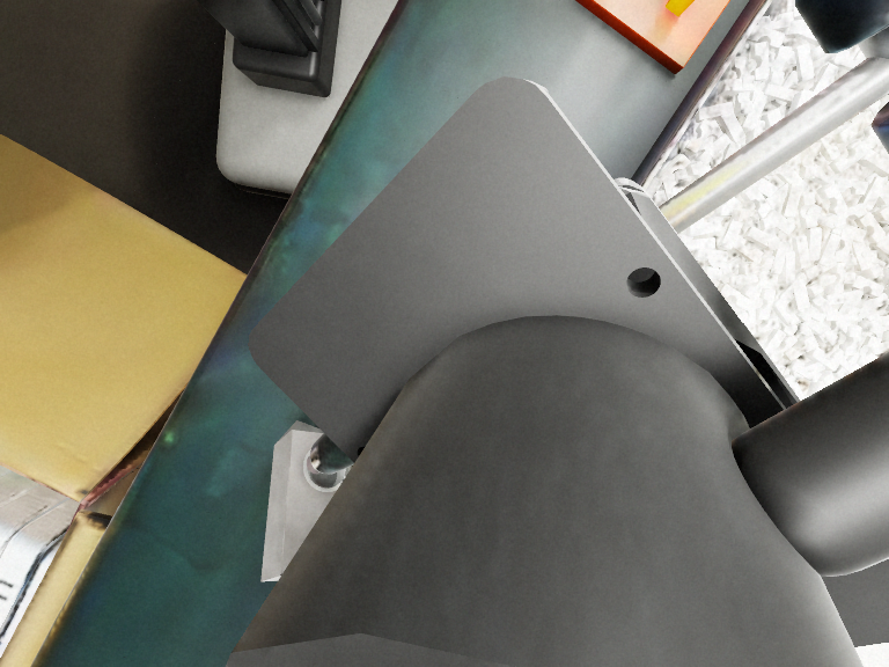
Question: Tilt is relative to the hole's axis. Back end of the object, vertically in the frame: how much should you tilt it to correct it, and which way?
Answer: 9.4°, down
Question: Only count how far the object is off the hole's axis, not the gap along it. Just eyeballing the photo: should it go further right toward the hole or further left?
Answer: It should go further right.
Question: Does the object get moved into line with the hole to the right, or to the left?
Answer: right
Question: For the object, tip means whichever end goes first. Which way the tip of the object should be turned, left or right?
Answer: It should be turned to the right.
